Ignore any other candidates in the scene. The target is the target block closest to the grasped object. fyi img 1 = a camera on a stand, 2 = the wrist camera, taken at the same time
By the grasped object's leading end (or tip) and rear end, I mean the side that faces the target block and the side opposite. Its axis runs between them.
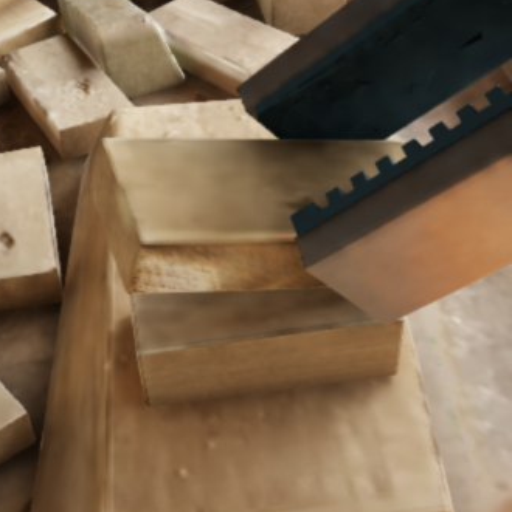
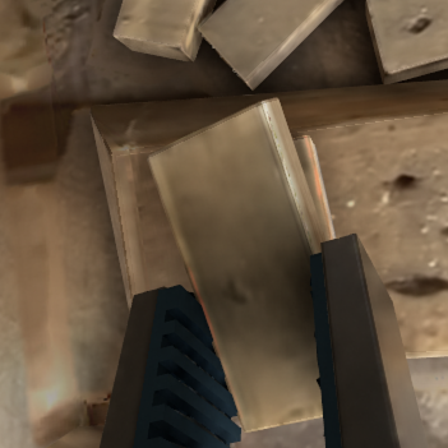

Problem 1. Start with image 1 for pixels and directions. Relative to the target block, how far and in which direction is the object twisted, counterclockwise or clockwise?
It's twisted 4° counterclockwise.
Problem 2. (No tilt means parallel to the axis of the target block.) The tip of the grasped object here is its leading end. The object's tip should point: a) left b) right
b
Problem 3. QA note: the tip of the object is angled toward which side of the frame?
Left
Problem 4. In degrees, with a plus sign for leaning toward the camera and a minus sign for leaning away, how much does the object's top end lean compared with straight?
+5°
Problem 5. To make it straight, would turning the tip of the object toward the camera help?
Yes
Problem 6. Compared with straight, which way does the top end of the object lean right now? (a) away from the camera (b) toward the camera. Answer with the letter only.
b
